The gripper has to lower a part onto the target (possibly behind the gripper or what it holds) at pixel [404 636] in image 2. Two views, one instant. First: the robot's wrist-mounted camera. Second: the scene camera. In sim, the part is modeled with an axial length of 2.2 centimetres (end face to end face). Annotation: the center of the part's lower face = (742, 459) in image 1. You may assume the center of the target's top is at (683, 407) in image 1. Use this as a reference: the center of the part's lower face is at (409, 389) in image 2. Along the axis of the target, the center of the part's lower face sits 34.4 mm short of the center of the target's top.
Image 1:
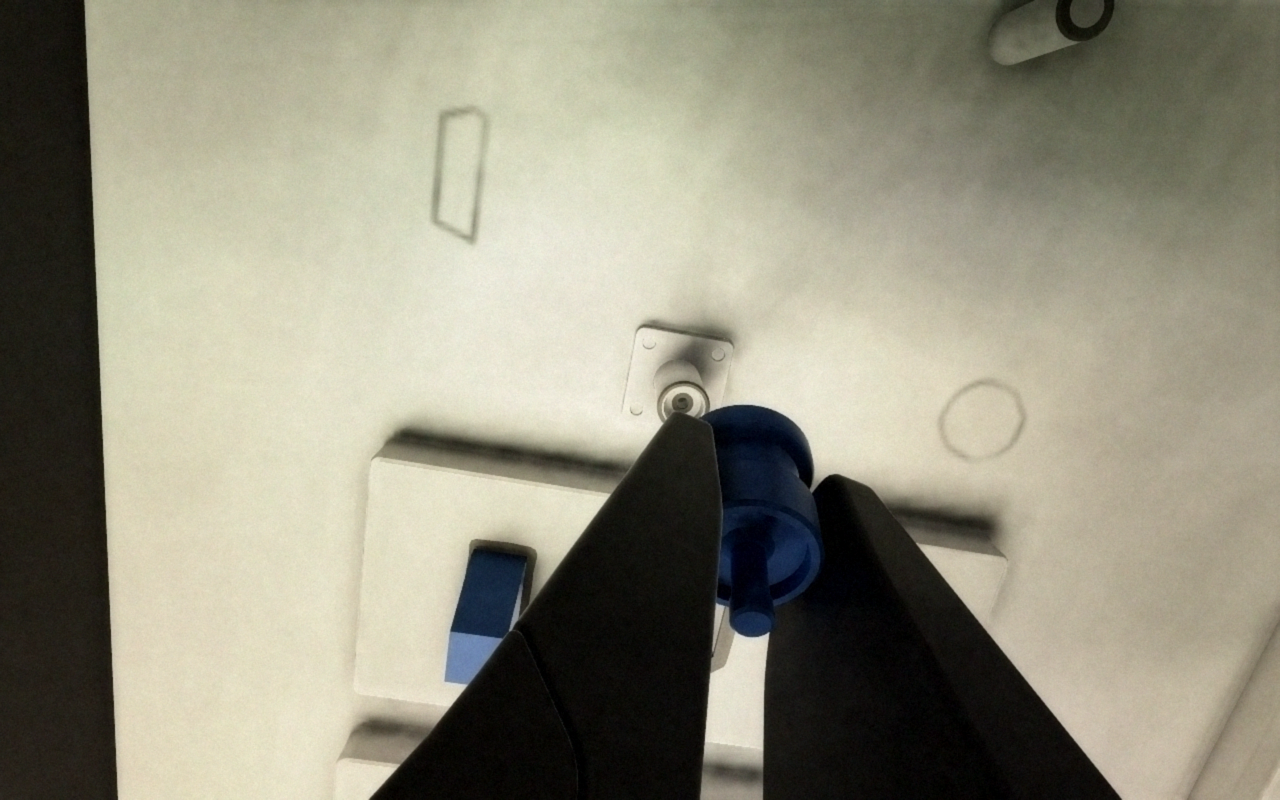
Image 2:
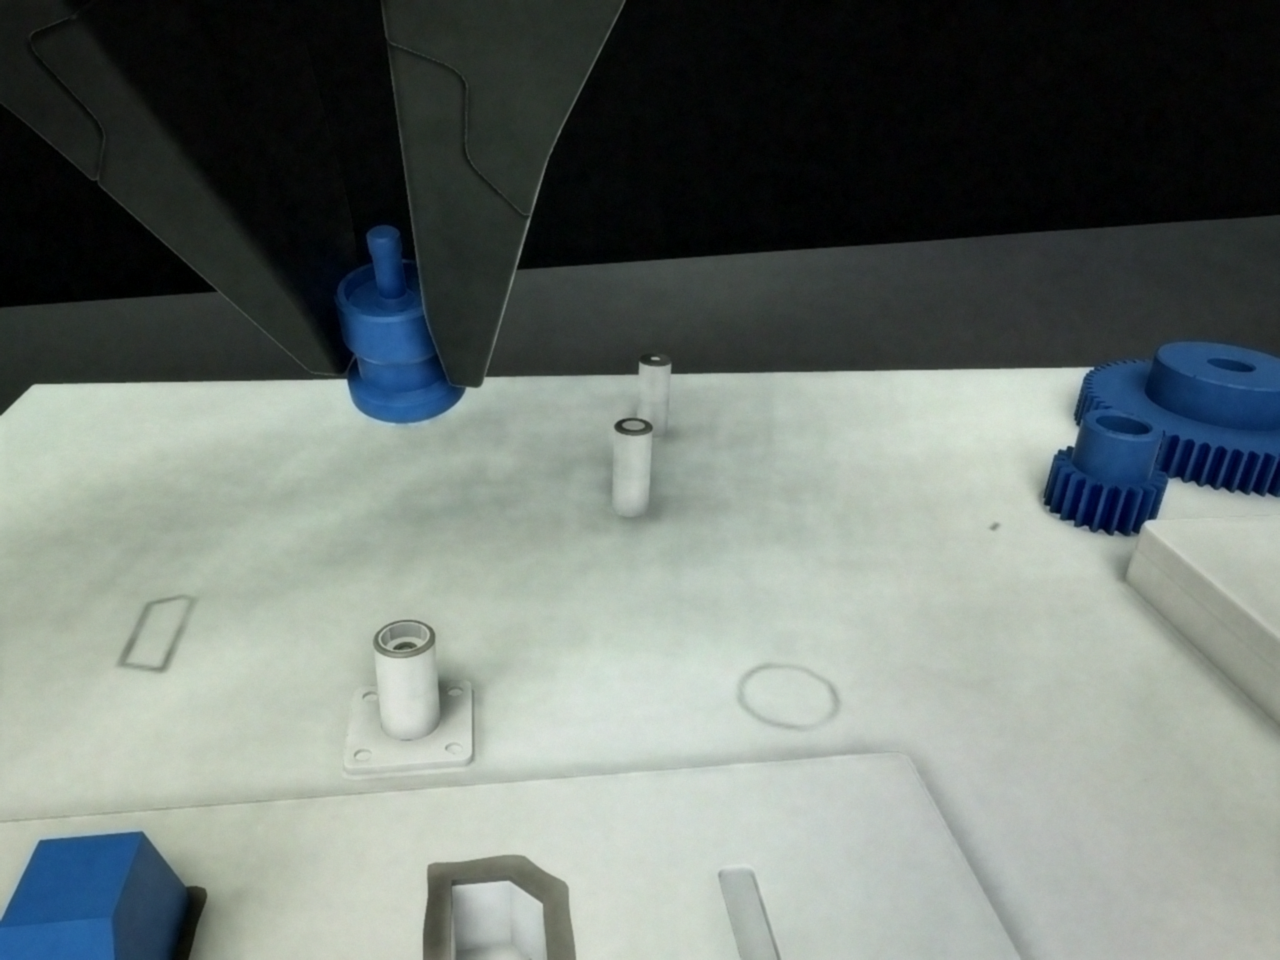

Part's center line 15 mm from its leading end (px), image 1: (748, 559)
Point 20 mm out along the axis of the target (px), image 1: (695, 453)
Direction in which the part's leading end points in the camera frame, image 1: [0.09, -0.52, 0.85]
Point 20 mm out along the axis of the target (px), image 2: (393, 509)
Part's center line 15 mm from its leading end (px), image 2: (392, 287)
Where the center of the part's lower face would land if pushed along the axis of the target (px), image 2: (424, 612)
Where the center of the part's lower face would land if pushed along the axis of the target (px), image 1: (706, 377)

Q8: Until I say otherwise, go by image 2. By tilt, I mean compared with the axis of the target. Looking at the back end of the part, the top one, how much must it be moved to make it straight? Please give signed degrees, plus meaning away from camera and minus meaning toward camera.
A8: +15°

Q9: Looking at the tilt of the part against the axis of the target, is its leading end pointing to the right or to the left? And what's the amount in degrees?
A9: Right, 5°

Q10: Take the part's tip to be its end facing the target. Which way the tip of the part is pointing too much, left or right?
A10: It points too much to the right.

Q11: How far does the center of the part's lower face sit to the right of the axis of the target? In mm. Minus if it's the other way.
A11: 3.1

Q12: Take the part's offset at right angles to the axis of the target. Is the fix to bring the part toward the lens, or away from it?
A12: Toward the lens, 5.2 mm.

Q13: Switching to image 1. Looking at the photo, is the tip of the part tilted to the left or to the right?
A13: To the right.

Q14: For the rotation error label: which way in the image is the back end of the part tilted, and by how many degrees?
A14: Left, 11°
